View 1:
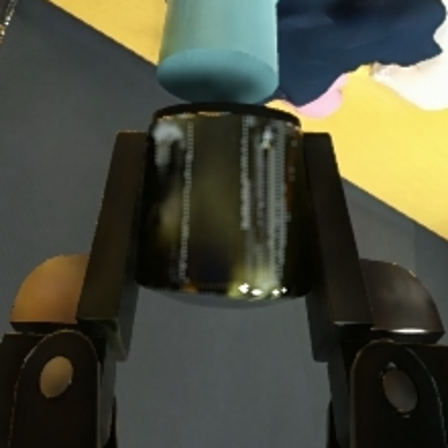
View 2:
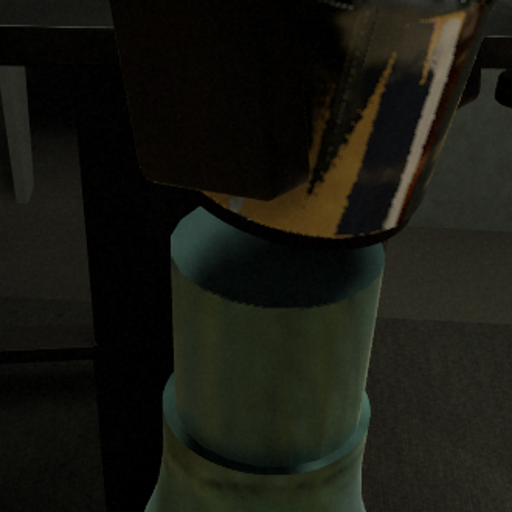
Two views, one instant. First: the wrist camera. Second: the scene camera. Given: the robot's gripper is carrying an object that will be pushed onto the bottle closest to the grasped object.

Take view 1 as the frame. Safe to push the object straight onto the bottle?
No. Tilt the object's tail end 8.7° to the near side, pivoting on its leading end. Move the object 3 mm left. Then push it straight on.

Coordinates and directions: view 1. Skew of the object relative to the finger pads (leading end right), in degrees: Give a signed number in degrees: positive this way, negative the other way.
1.9
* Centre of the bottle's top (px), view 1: (216, 81)
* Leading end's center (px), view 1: (225, 121)
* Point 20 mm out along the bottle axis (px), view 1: (212, 160)
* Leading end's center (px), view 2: (293, 171)
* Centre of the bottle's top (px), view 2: (278, 244)
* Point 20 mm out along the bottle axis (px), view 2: (288, 113)
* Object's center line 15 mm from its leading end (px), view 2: (316, 70)
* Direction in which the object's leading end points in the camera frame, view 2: [-0.21, 0.61, 0.76]
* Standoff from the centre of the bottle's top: 11 mm
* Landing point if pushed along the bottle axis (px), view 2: (288, 237)
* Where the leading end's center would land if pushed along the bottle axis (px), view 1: (226, 81)

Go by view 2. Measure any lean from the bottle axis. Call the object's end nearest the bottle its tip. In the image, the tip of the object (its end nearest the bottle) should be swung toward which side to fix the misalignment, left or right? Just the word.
right

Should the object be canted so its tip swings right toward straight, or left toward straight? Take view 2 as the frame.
Right
